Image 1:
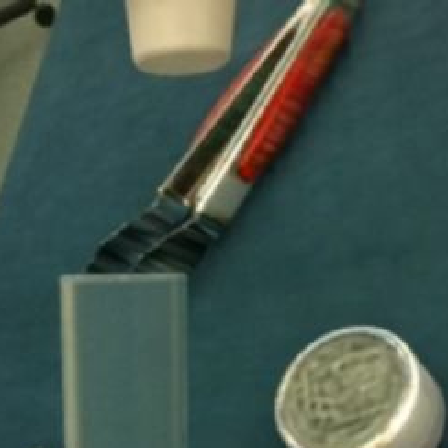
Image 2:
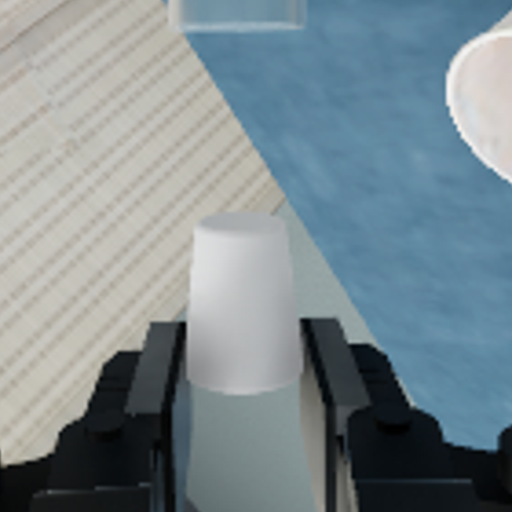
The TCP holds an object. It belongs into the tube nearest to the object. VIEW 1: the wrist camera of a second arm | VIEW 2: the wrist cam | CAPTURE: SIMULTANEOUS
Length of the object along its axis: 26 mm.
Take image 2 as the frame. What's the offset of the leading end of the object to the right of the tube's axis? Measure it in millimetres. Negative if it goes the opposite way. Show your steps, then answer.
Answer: Leading end at x=240, y=220, tube at x=236, y=29
Gap along the axis ≈ 32.3 mm
Pushed straight in, it lands at x=238, y=28
Its miss has a component of 2.0 px to the right
Scale that way ≈ 6.3 px/mm
Offset = 2.0 / 6.3 = 0.3 mm
=> +0.3
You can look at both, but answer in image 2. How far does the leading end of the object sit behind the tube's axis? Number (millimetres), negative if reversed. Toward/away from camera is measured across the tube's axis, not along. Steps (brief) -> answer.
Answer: Image 2: leading end at x=240, y=220, tube at x=236, y=29
Image 1: leading end at x=181, y=64, tube at x=123, y=274
Let g be the gap along the axis, d the offset away from image 2's camera, and s the offset to the right in image 2
s ≈ 0.3 mm
In image 2 it looks 32.0 mm out along the axis: 1.0 g - 0.03 d = 32.0
In image 1 it looks 9.9 mm across the axis (right is positive): 1.0 d + 0.01 s = 9.9
Solving: g = 32.3 mm, d = 9.9 mm
=> +9.9
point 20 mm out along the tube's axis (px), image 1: x=120, y=147
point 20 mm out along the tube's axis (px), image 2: x=238, y=158
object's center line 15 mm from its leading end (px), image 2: x=242, y=306
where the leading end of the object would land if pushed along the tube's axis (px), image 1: x=183, y=273
